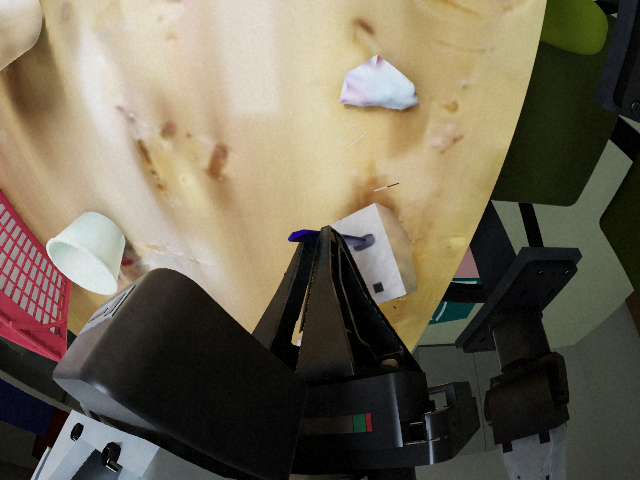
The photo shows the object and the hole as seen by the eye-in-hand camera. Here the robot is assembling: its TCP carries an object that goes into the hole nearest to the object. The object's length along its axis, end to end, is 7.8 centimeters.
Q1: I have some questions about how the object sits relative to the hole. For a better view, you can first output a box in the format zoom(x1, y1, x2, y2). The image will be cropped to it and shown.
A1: zoom(310, 180, 410, 280)
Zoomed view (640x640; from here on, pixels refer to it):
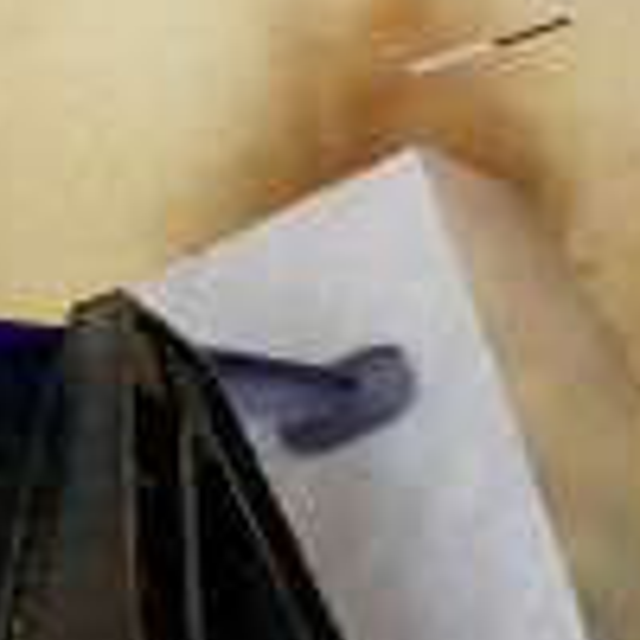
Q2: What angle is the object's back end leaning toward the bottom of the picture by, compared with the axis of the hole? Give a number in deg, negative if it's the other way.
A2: 1
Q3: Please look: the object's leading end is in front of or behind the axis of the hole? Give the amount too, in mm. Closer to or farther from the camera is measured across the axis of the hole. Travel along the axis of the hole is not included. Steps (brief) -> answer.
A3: Leading end at (326, 398), hole at (343, 399)
Gap along the axis ≈ 2.6 mm
Pushed straight in, it lands at (337, 400)
Its miss has a component of 5.8 px away from the viewer
Scale that way ≈ 8.56 px/mm
Offset = 5.8 / 8.56 = 0.7 mm
Answer: 0.7 mm behind
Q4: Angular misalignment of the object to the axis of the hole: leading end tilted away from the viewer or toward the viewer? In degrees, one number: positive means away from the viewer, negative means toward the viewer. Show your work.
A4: If it were straight, the object would be seen about 26° from end-on
It's seen about 22° from end-on
Its back end leans 26 - 22 = 4° toward the viewer, so its leading end points away from the viewer
Answer: 4
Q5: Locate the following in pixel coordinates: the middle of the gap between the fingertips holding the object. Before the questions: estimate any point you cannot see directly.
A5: (63, 380)
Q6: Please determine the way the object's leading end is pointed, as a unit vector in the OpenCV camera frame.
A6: [0.49, 0.05, 0.87]
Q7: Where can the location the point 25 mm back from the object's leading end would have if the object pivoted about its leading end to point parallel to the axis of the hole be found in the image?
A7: (210, 379)
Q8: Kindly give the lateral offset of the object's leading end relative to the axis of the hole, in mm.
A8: 0.7
